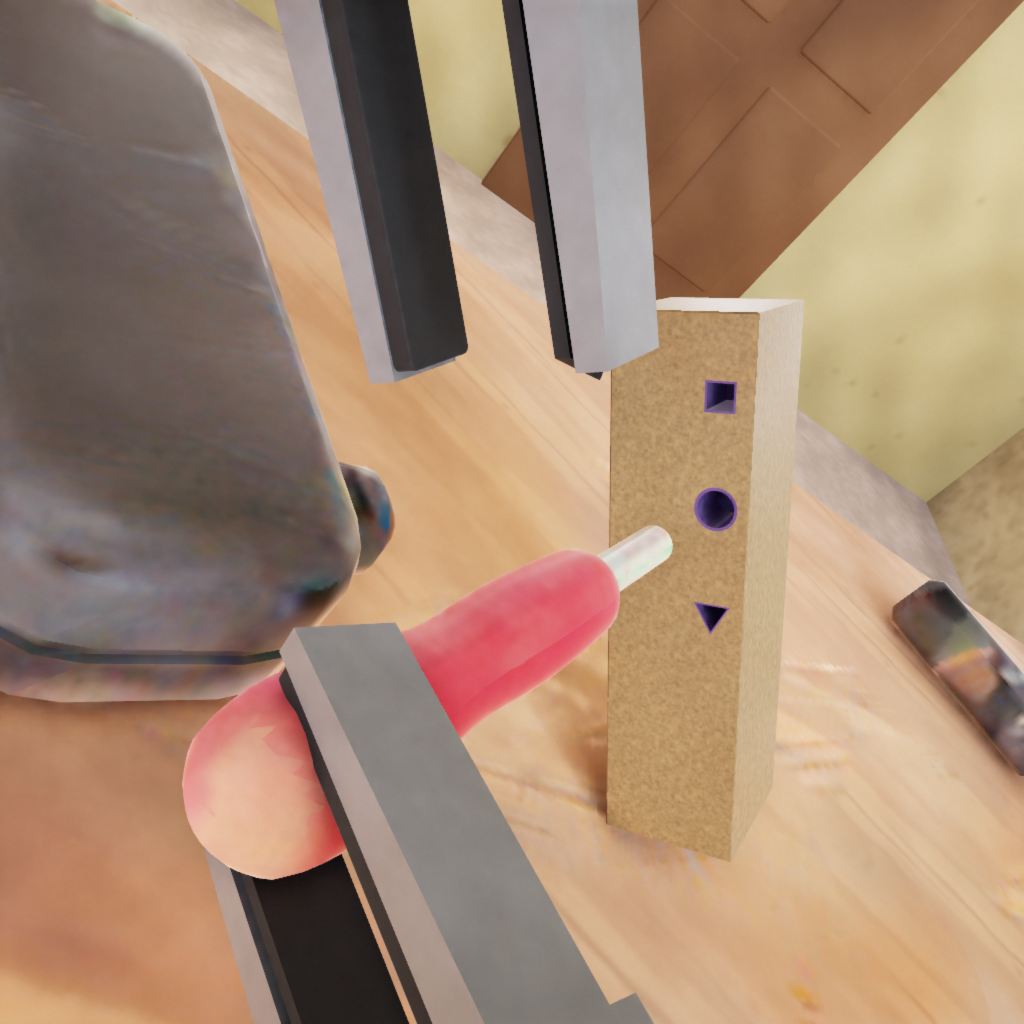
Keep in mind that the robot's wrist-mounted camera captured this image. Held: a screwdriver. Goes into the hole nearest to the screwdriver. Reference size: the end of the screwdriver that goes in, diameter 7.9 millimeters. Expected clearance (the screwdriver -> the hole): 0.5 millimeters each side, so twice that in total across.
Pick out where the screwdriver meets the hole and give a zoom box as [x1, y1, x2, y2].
[560, 410, 780, 630]
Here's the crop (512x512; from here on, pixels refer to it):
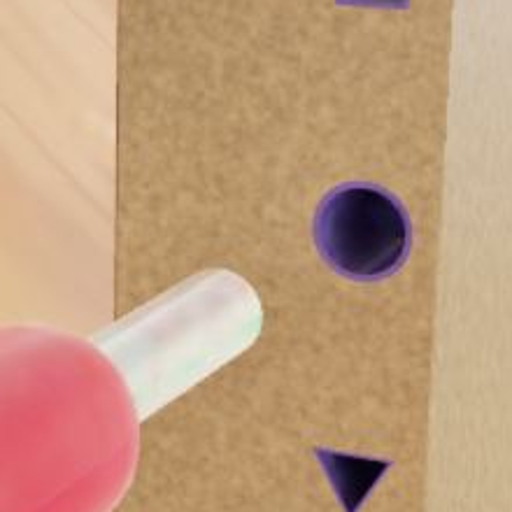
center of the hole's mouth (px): (362, 231)
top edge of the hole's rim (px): (364, 188)
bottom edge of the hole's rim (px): (359, 274)
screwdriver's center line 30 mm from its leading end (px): (62, 409)
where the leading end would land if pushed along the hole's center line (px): (352, 212)
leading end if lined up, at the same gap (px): (231, 332)

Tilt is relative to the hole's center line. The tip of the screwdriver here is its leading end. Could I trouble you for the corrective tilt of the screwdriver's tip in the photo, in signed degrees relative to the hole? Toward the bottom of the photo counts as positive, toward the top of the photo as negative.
-2°

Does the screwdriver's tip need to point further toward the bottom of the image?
No

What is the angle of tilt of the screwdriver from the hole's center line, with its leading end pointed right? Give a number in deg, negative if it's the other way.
+1

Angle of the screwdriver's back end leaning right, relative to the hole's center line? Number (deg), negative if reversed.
-1

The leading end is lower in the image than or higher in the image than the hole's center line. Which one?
higher

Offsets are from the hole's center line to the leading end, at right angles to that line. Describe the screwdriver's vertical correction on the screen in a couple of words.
Move it down
